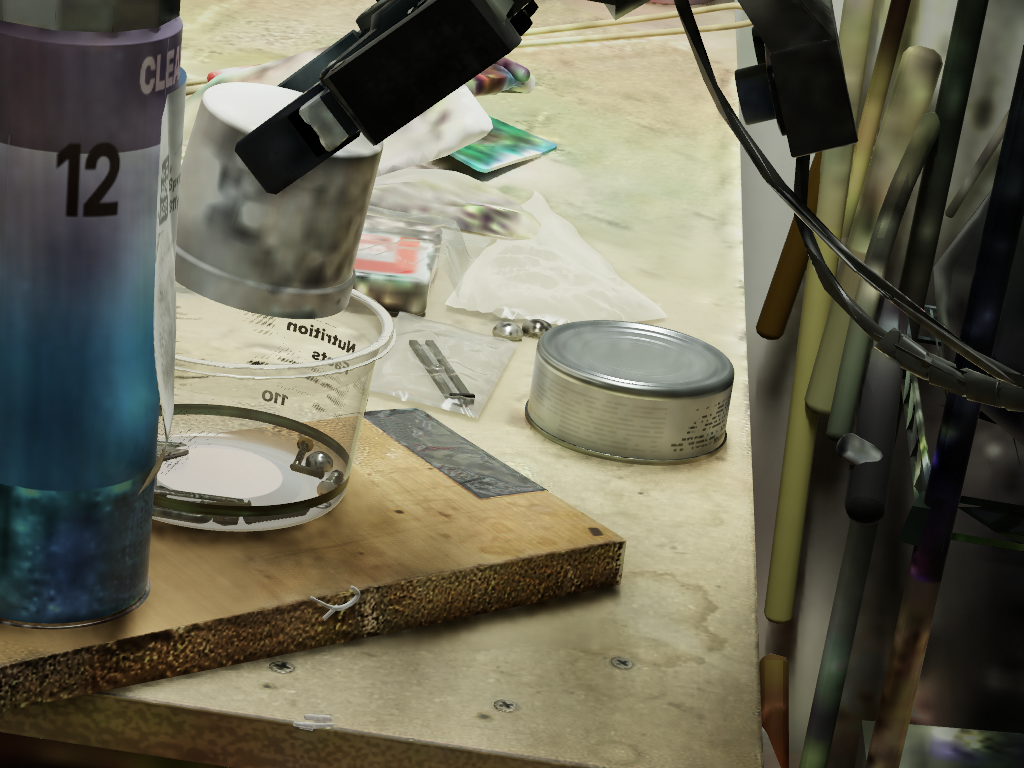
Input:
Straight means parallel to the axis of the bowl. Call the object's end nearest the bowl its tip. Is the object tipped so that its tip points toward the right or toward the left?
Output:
Its tip points toward the left.

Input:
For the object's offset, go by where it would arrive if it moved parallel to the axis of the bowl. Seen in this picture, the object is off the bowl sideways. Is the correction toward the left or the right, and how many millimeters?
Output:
Toward the left, 5.5 mm

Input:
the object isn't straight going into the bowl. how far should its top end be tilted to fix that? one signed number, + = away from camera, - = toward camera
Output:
+3°

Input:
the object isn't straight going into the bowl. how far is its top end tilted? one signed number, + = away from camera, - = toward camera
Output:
-3°

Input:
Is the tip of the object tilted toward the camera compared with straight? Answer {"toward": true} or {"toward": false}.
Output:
{"toward": false}

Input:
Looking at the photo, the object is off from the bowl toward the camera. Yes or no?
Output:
Yes

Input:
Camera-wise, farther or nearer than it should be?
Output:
Nearer
